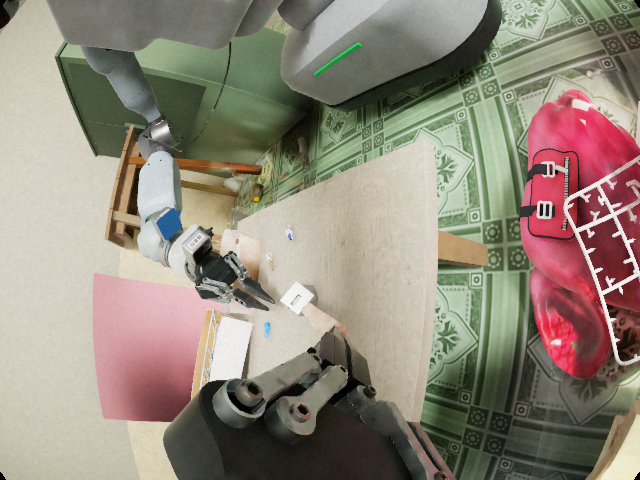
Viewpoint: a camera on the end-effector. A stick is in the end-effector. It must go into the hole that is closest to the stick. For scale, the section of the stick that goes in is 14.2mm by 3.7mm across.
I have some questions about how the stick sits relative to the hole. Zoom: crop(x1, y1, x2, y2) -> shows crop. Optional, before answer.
crop(250, 260, 350, 360)
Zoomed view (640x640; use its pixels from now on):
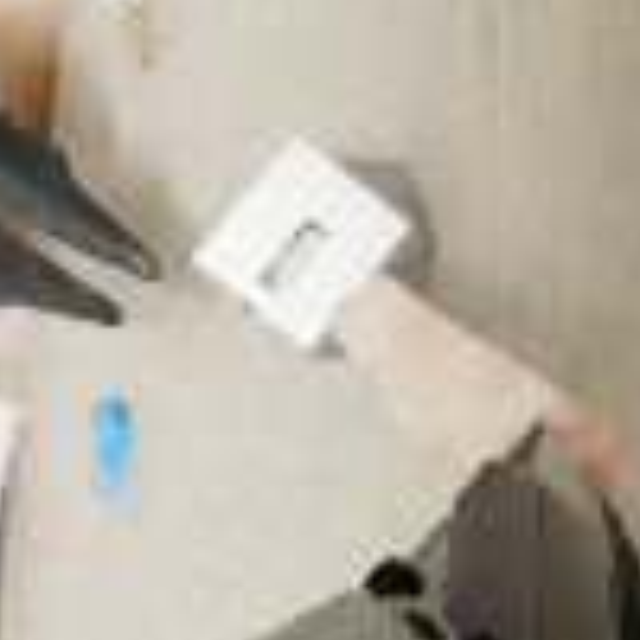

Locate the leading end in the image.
(357, 300)

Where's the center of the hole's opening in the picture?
(293, 257)

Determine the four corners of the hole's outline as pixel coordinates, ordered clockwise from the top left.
(308, 216), (331, 234), (278, 298), (255, 279)

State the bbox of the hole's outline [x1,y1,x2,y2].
[255, 216, 331, 298]

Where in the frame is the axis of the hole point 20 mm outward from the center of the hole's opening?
(290, 242)

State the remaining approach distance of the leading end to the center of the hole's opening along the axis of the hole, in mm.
Unclear when looking along the axis: about 0 to 22 mm. A look from the side would settle it.

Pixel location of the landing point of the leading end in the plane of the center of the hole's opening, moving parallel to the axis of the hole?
(357, 302)

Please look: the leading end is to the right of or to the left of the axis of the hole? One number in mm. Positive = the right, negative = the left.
12.4

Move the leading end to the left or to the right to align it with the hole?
left

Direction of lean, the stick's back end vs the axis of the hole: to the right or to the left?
right

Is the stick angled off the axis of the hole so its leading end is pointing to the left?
yes

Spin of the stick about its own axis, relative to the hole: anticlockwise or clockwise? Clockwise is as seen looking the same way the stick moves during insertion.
clockwise

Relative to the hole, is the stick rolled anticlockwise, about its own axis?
no

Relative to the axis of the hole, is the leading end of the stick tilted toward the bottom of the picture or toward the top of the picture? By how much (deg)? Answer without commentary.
up, 12°

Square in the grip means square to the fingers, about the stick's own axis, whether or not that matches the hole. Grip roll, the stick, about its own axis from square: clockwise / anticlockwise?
clockwise

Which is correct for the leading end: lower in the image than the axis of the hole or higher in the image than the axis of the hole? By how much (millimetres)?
lower, 8.6 mm

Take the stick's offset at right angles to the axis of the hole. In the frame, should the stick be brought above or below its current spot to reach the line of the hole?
Above
